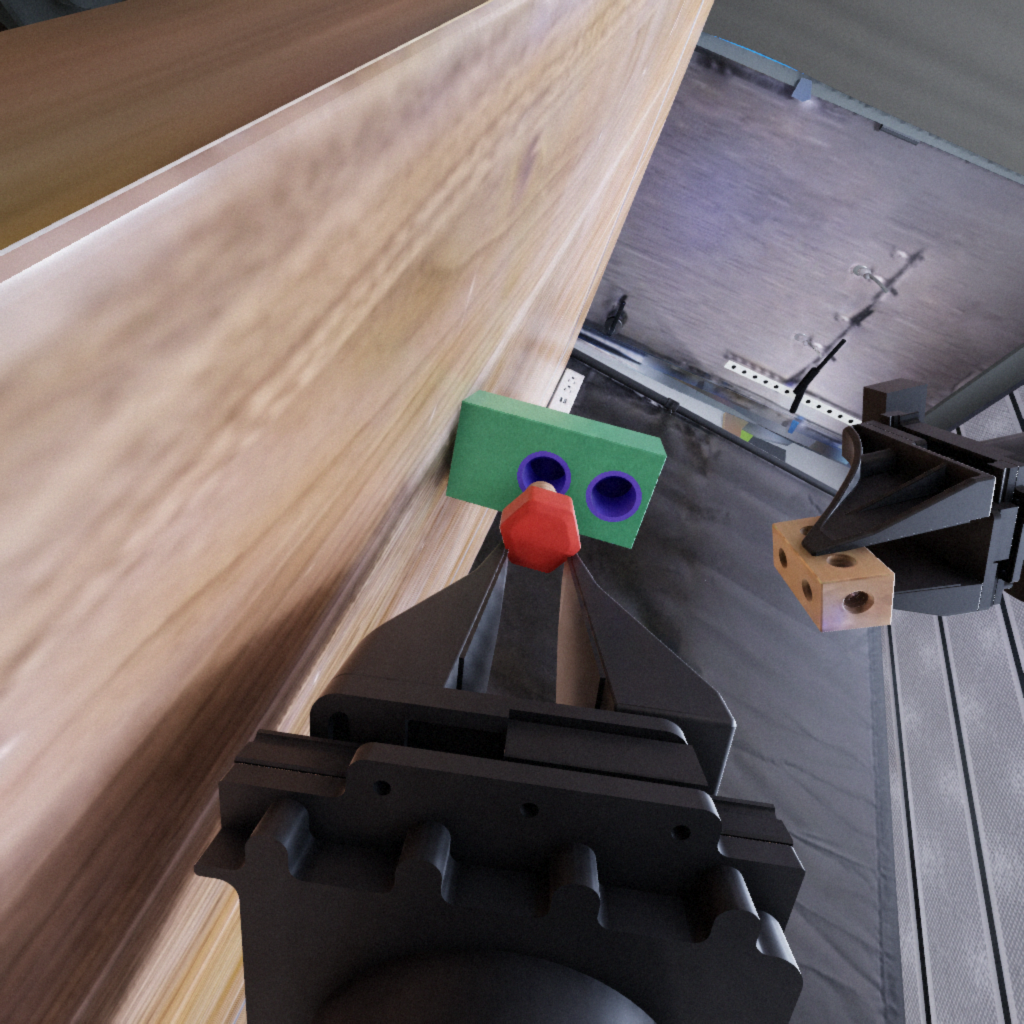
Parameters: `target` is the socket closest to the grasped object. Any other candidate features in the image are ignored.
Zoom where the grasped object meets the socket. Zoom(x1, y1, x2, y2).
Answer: zoom(480, 440, 620, 580)
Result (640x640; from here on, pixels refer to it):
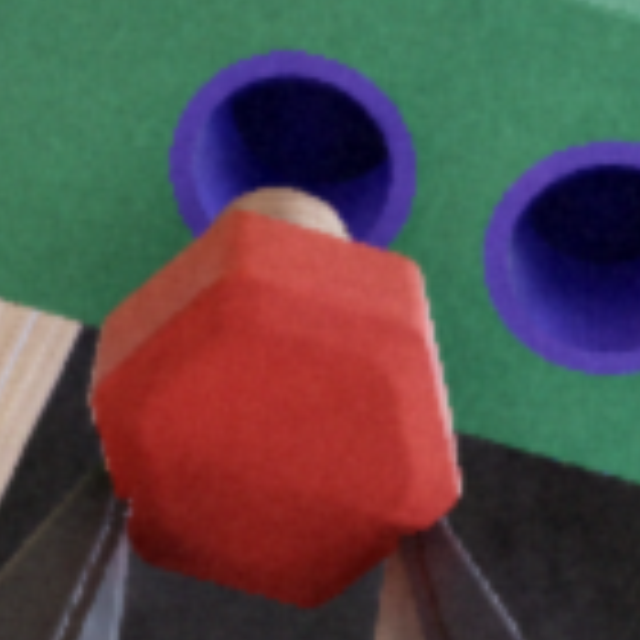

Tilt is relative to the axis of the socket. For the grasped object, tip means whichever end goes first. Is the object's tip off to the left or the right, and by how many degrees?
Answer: The left, 8°

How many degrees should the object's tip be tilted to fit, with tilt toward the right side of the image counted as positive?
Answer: 8°

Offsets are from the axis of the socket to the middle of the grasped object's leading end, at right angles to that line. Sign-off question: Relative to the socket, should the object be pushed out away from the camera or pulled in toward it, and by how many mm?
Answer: In toward the camera, 4.4 mm

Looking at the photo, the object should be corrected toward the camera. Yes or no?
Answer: Yes
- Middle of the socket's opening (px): [291, 171]
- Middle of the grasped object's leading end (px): [277, 253]
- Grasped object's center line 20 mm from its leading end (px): [276, 360]
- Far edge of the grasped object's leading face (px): [252, 317]
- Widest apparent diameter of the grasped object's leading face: 150 px
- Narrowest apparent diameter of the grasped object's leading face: 137 px
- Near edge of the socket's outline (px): [325, 81]
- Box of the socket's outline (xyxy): [193, 75, 391, 264]
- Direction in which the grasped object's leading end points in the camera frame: [0.06, -0.42, 0.90]
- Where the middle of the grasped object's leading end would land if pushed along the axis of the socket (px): [288, 222]
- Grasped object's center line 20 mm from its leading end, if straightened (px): [240, 351]
